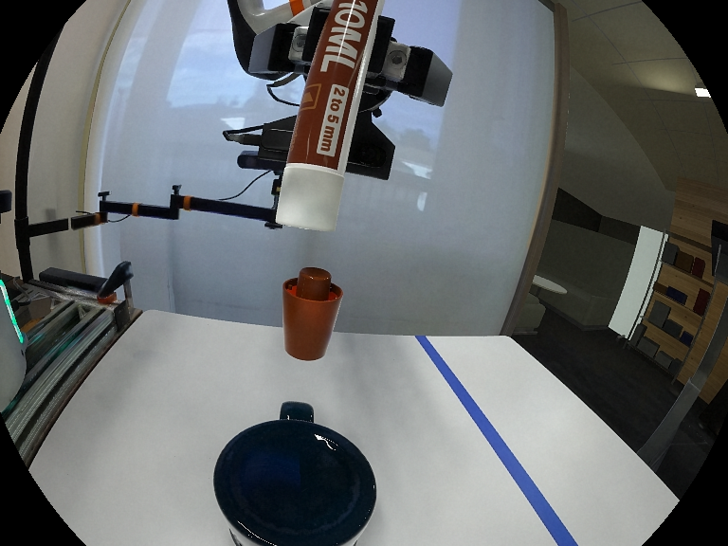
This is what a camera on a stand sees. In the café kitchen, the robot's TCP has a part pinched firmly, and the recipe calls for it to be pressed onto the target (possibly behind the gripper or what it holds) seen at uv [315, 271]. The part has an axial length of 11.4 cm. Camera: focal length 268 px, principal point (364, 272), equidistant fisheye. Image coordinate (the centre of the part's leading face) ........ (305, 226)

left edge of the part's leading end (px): (275, 222)
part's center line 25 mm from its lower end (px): (320, 143)
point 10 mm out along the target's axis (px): (320, 239)
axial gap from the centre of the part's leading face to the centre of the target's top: 13.1 mm
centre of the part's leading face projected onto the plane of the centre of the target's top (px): (299, 268)
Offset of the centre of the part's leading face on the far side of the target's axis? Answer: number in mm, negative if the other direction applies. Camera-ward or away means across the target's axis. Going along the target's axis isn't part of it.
1.1
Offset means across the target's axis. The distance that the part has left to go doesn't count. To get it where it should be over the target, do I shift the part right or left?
right
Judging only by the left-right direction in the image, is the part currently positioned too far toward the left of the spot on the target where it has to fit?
Yes
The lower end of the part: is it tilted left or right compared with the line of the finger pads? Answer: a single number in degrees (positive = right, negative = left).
-0.2
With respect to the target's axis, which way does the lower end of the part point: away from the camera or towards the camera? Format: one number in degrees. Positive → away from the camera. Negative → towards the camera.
-5.2
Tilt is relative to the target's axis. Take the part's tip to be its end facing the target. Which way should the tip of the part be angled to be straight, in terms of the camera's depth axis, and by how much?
Away from the camera, 5.2°
